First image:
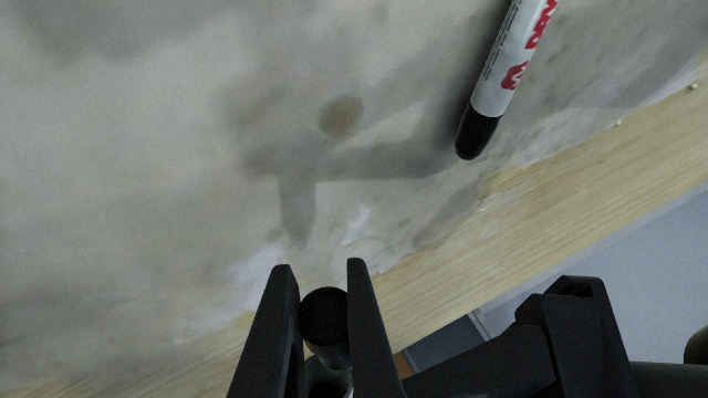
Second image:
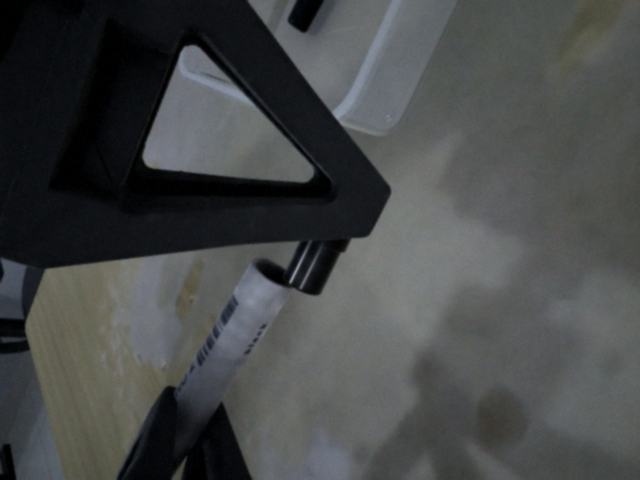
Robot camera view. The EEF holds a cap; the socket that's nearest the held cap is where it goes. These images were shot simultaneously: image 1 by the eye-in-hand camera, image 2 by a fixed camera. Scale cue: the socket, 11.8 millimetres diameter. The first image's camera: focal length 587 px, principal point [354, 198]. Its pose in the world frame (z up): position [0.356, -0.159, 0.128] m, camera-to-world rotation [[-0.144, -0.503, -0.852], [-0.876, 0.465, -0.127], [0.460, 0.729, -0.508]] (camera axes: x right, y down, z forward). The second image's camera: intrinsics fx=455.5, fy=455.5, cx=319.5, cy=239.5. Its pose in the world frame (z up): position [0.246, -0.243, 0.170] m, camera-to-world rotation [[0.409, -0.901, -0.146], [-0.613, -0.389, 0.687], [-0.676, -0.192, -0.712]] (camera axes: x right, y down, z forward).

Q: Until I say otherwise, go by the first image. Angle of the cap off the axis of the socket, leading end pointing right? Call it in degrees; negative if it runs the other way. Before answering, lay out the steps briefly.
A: Leading end at [340, 347]
20 mm back along its center line: [329, 320]
If it were straight, that would be at [341, 313]
The difference has a component of 12.3 px left
At about 4.56 px/mm, that's 12.3 / 4.56 = 2.7 mm
Its tail end leans asin(2.7 / 20) = 8° that way, so its leading end points right
=> +8
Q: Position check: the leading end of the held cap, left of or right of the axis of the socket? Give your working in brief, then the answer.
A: Leading end at [340, 347], socket at [324, 380]
Gap along the axis ≈ 1.2 mm
Pushed straight in, it lands at [340, 349]
Its miss has a component of 15.9 px right
Scale that way ≈ 4.07 px/mm
Offset = 15.9 / 4.07 = 3.9 mm
=> right
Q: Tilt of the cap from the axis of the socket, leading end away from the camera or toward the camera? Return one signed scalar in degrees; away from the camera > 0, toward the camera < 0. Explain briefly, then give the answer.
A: Leading end at [340, 347]
20 mm back along its center line: [329, 320]
If it were straight, that would be at [341, 313]
The difference has a component of 6.5 px toward the camera
At about 4.24 px/mm, that's 6.5 / 4.24 = 1.5 mm
Its tail end leans asin(1.5 / 20) = 4° that way, so its leading end points away from the camera
=> +4
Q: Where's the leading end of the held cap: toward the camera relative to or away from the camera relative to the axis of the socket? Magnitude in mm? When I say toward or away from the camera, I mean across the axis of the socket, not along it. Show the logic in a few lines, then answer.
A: The first image: leading end at [340, 347], socket at [324, 380]
The second image: leading end at [301, 285], socket at [274, 272]
Let g be the gap along the axis, d the offset away from the first image's camera, and s the offset to the right in the first image
s ≈ 3.9 mm
In the first image it looks 7.5 mm out along the axis: 0.31 g + 0.95 d - 0.04 s = 7.5
In the second image it looks 0.6 mm out along the axis: 0.92 g + 0.12 d - 0.36 s = 0.6
Solving: g = 1.2 mm, d = 7.7 mm
=> away, 7.7 mm
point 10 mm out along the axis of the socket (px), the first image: [324, 365]
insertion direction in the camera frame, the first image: [-0.03, 0.58, 0.81]
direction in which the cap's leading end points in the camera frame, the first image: [0.11, 0.51, 0.85]
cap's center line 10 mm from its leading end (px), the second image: [316, 254]
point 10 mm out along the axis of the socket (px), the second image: [292, 243]
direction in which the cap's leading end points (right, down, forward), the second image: [-0.42, 0.89, 0.18]
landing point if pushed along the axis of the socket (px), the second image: [299, 289]
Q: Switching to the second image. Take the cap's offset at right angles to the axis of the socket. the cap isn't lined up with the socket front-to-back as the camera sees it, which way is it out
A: forward, toward the camera
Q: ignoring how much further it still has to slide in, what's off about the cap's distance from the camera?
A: it's too close
